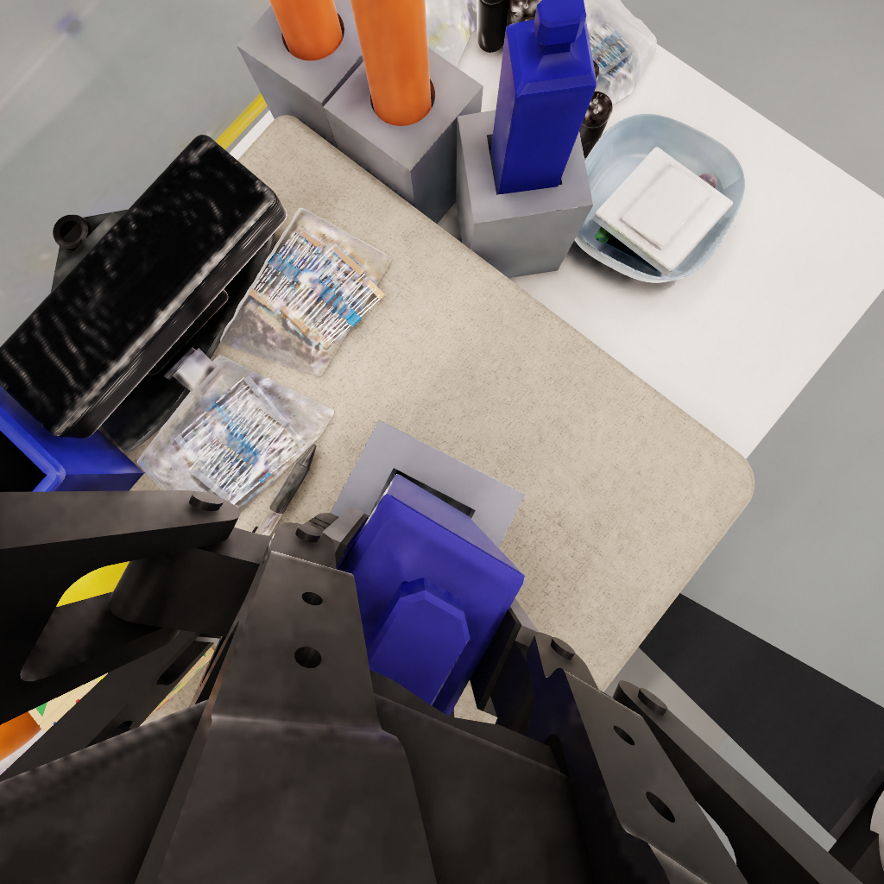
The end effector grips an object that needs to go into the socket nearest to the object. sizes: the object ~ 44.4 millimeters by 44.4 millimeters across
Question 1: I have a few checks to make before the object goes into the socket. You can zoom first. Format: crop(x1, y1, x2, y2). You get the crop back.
crop(210, 410, 520, 720)
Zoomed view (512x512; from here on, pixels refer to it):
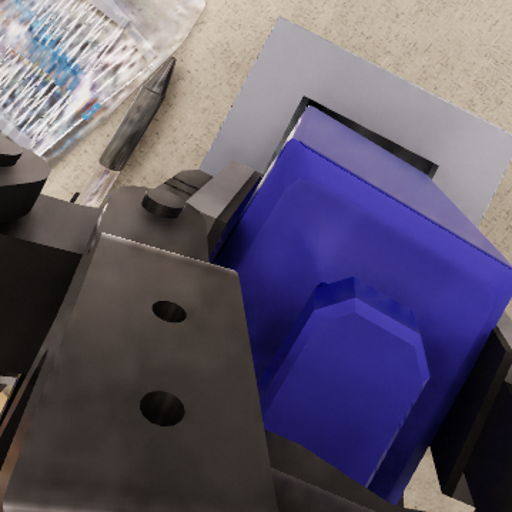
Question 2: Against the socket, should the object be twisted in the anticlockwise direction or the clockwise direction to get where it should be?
anticlockwise
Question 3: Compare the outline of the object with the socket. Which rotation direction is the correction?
Counterclockwise
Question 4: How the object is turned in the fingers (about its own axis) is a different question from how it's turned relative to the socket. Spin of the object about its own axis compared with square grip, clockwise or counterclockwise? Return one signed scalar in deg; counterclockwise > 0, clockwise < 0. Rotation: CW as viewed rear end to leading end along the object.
-5.5
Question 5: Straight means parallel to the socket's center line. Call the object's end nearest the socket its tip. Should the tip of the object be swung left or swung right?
It should be swung right.
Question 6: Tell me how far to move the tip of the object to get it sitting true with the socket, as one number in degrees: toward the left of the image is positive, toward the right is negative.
-8.1°
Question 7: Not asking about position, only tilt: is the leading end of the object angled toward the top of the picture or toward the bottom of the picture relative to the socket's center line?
Up
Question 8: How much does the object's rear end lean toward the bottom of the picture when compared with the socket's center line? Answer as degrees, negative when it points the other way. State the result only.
2.2
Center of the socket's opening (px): (335, 199)
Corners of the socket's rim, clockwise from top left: (303, 94), (439, 165), (369, 307), (231, 233)
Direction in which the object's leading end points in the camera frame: [-0.11, 0.04, 0.99]
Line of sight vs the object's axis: 14.4°
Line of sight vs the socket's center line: 13.8°
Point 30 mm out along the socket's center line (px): (321, 223)
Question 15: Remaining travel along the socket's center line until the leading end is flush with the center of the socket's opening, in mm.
Hard to tell from nearly end-on: probably 0 to 16 mm. A side view would settle it.
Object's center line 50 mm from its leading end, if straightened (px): (300, 255)
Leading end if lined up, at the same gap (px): (333, 203)
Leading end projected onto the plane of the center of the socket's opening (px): (335, 198)
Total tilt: 8.4°
